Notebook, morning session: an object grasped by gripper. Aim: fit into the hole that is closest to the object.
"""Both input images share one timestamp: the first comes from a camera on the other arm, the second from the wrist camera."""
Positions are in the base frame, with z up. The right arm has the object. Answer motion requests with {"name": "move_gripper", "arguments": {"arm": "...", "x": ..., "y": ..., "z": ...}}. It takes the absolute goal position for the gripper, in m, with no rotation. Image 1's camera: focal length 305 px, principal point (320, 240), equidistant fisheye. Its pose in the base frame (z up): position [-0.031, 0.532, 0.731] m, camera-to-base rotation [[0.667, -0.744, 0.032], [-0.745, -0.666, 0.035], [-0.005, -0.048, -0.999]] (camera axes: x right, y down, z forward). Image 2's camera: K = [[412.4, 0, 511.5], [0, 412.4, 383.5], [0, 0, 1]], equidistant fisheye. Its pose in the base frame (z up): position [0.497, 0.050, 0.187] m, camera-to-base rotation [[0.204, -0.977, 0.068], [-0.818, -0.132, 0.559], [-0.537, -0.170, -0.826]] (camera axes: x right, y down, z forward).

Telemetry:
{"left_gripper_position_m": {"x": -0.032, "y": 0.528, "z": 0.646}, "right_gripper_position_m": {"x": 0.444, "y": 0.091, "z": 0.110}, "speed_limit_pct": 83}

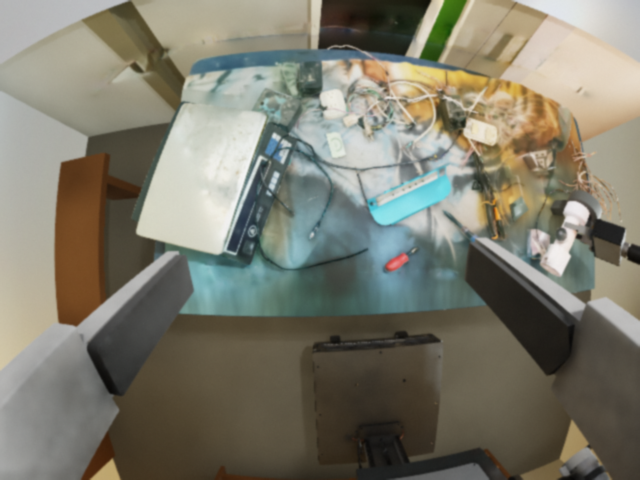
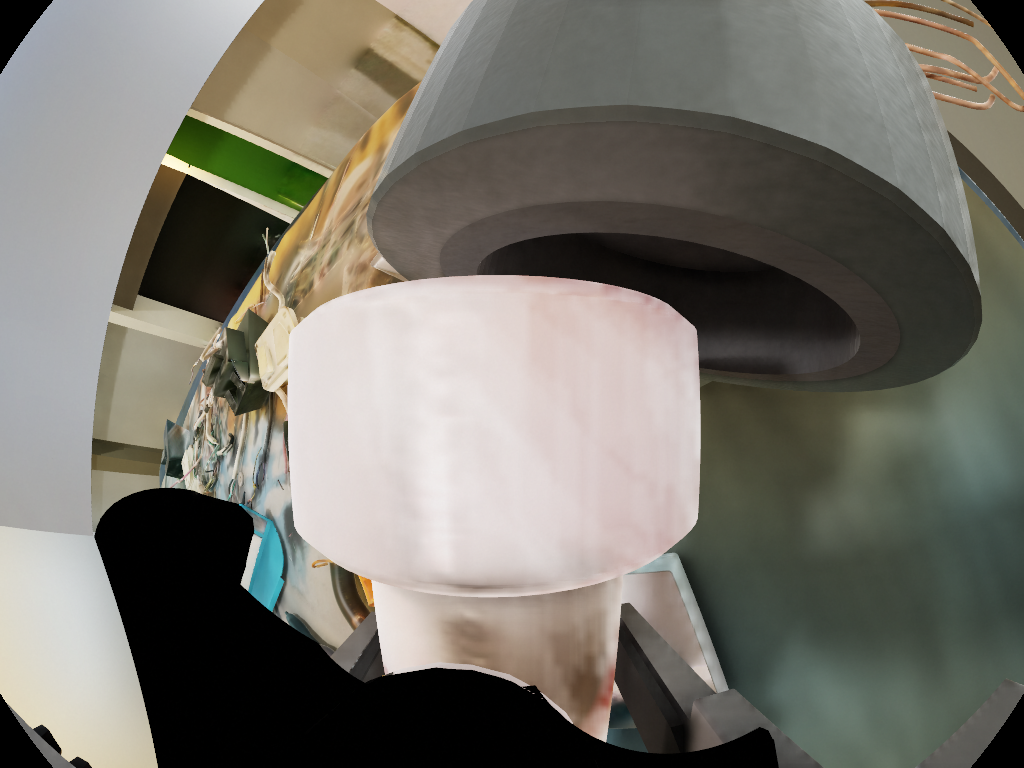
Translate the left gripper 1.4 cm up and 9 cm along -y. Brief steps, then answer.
Now at {"x": -0.032, "y": 0.528, "z": 0.646}
Move by {"x": 0.000, "y": -0.090, "z": 0.014}
x: -0.032 + 0.000 = -0.032
y: 0.528 - 0.090 = 0.438
z: 0.646 + 0.014 = 0.660
So: {"name": "move_gripper", "arguments": {"arm": "left", "x": -0.032, "y": 0.438, "z": 0.660}}
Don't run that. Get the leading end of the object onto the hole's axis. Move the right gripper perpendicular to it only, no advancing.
{"name": "move_gripper", "arguments": {"arm": "right", "x": 0.443, "y": 0.064, "z": 0.094}}
